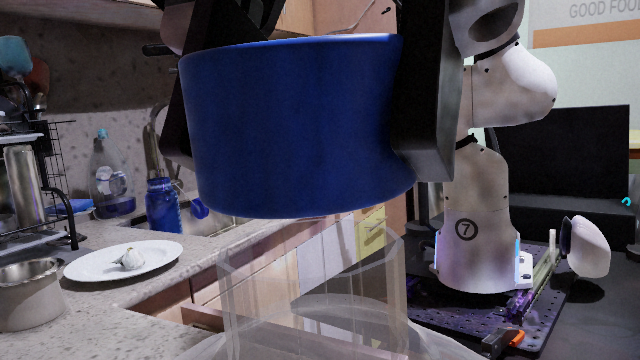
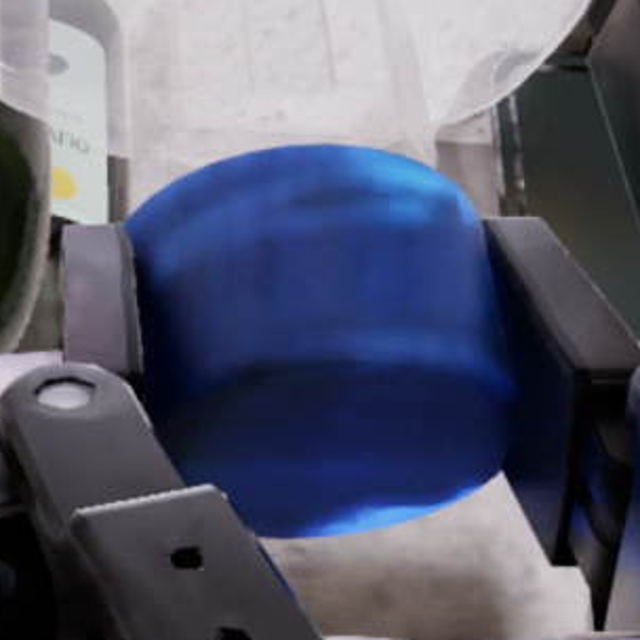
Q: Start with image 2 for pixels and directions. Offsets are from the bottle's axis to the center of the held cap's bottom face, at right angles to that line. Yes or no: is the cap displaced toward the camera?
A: Yes
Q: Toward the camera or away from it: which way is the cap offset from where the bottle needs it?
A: Toward
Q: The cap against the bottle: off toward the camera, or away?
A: toward the camera
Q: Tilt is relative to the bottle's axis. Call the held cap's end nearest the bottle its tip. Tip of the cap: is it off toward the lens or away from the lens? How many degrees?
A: Toward the lens, 3°
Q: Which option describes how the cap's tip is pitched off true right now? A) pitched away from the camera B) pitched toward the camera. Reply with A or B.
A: B
